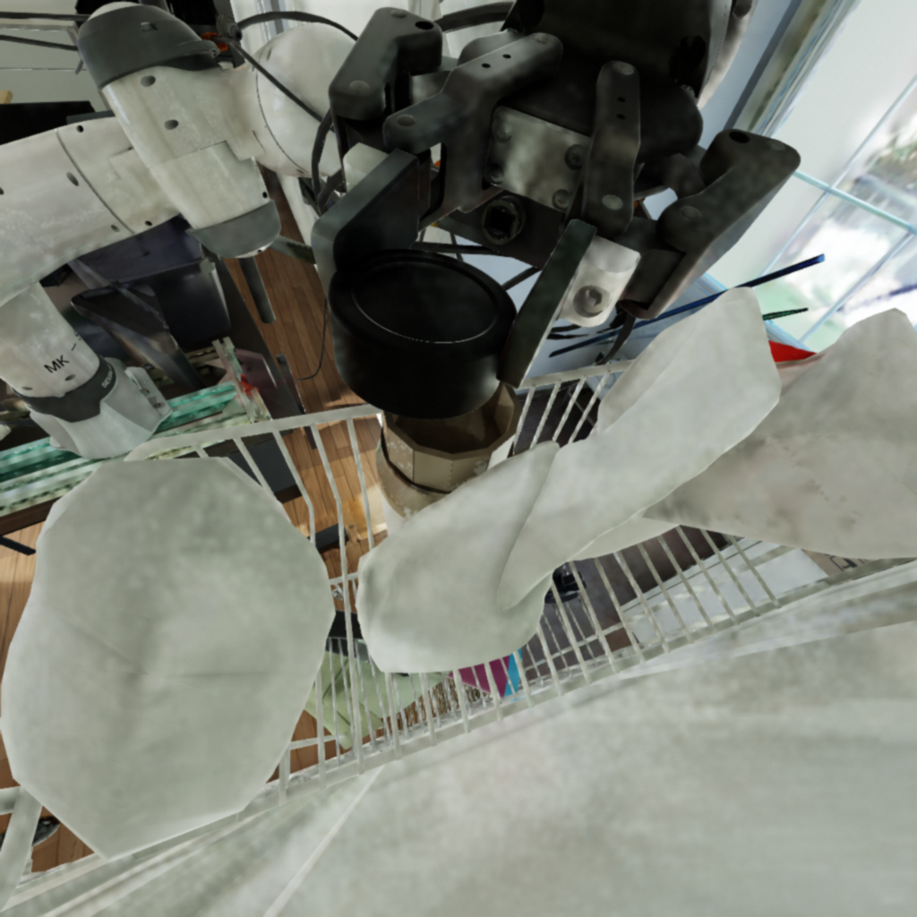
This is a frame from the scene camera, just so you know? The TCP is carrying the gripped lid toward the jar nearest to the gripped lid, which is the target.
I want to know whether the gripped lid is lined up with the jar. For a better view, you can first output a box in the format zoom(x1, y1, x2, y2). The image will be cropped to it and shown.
zoom(200, 200, 590, 590)
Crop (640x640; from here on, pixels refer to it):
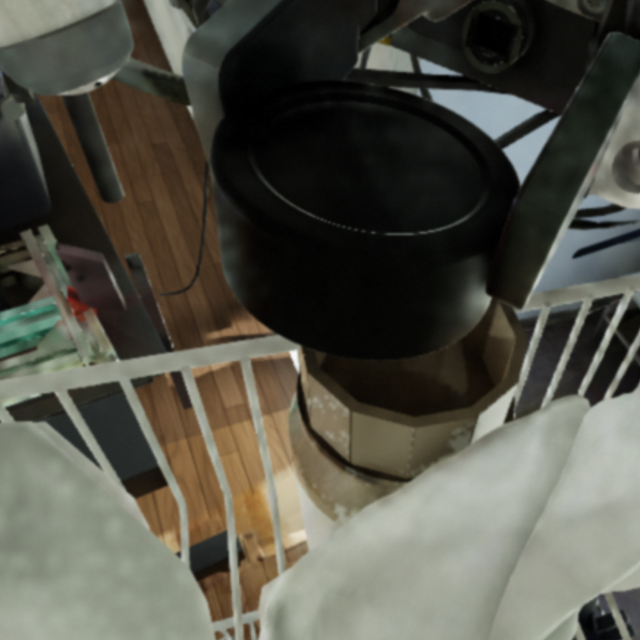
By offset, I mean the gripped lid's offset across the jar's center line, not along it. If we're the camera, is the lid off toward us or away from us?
away from us
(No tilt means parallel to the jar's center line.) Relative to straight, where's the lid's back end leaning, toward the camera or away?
It's leaning away from the camera.
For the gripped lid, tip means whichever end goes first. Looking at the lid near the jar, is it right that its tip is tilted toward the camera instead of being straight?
Yes
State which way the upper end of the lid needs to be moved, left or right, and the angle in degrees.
Left, 5 degrees
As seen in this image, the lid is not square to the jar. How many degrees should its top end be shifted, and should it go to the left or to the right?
5 degrees, to the left
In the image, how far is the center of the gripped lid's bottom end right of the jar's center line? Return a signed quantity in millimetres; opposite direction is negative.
-9.5
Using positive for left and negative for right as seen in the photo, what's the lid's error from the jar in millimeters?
+9.5 mm
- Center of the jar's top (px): (414, 331)
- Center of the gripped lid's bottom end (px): (361, 261)
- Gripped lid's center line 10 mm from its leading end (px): (368, 210)
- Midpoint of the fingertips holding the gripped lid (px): (349, 198)
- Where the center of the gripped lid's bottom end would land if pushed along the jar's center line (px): (361, 290)
